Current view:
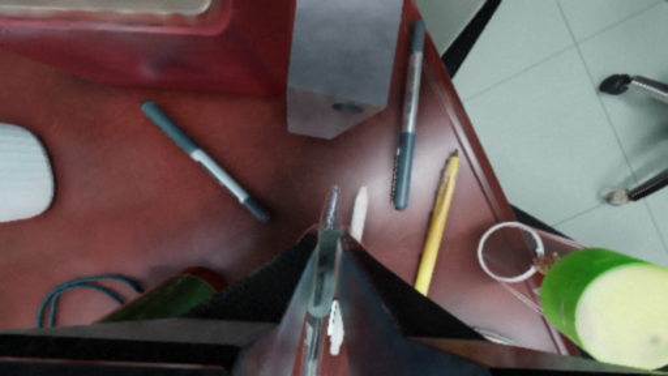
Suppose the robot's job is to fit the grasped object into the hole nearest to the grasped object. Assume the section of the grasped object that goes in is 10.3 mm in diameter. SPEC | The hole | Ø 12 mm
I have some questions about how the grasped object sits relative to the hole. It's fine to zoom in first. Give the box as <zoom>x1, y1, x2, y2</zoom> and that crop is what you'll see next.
<zoom>220, 70, 460, 310</zoom>
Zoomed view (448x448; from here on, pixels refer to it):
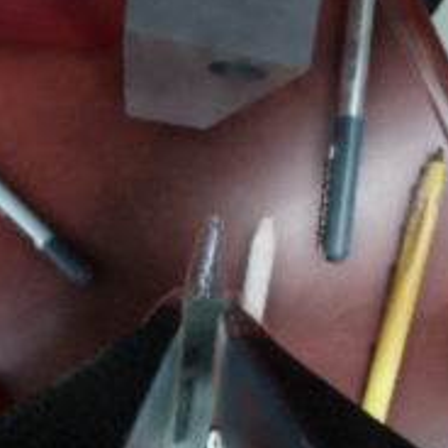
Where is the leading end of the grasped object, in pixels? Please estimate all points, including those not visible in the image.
(215, 215)
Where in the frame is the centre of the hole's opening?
(237, 71)
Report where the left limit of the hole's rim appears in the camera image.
(207, 67)
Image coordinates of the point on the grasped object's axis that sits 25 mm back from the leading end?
(199, 326)
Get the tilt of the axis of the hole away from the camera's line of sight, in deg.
74
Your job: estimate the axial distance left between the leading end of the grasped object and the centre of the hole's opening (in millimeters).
29.2
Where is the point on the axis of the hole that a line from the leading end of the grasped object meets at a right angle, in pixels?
(216, 215)
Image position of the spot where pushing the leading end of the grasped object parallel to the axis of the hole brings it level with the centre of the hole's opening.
(235, 71)
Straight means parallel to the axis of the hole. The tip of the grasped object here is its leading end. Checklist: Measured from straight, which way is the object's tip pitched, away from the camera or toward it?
The tip is pitched 6° toward the camera.
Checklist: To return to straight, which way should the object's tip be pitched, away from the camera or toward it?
The tip should be pitched 6° away from the camera.
